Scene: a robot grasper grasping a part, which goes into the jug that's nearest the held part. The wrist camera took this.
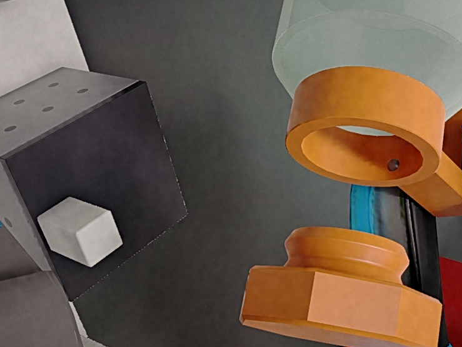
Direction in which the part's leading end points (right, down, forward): [0.17, -0.95, 0.27]
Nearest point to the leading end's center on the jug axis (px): (347, 244)
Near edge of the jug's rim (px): (365, 127)
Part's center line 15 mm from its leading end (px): (338, 304)
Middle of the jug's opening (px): (361, 155)
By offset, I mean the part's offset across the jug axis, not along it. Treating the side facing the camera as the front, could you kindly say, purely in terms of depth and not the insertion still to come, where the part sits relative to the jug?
In front of it
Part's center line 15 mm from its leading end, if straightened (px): (339, 303)
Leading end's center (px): (348, 242)
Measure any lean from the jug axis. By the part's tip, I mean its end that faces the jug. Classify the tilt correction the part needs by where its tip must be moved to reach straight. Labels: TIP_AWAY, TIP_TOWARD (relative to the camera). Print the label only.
TIP_AWAY
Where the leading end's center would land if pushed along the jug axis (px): (362, 152)
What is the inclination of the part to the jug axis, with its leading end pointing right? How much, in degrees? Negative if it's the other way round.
0
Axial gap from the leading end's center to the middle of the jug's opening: 24 mm
